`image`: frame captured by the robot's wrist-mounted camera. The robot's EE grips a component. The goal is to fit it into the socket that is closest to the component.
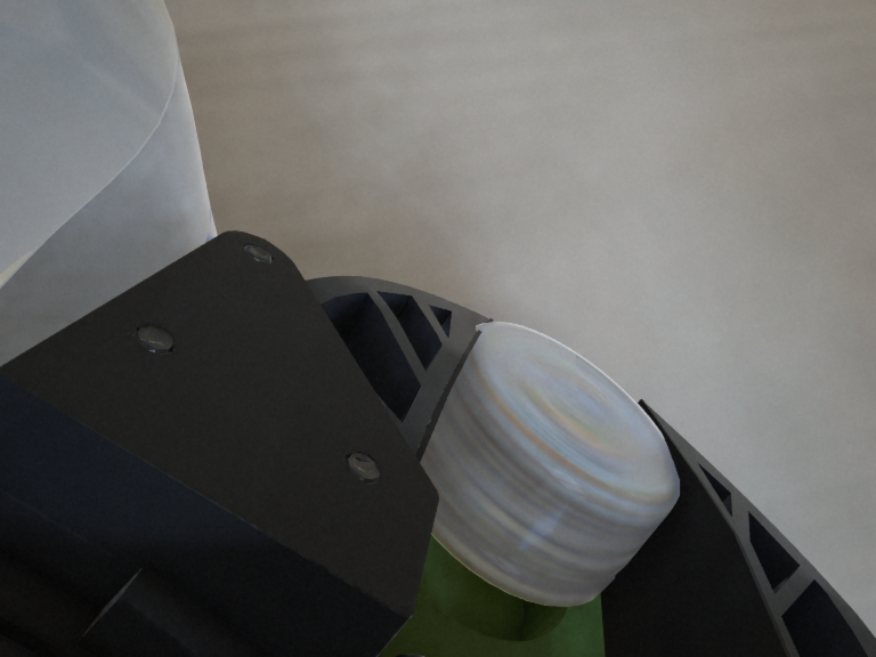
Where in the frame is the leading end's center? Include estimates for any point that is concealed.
(500, 495)

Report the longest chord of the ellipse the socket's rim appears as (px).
277 px

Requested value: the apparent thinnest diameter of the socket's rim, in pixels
153 px

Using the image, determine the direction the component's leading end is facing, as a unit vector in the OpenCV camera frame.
[-0.52, 0.75, 0.40]

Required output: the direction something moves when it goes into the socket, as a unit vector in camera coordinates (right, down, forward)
[-0.58, 0.70, 0.41]

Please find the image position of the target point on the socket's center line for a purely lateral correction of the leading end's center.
(495, 483)

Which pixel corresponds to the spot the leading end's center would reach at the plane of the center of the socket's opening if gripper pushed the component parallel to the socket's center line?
(469, 525)

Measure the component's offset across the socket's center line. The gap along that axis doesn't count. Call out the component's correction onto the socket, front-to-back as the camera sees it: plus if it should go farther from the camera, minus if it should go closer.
+1.7 mm

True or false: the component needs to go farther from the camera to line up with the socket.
True

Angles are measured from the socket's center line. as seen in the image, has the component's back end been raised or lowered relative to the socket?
it's been raised.

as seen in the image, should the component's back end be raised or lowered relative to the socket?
it should be lowered.

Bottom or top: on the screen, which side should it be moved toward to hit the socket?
top

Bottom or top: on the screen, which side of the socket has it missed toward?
bottom
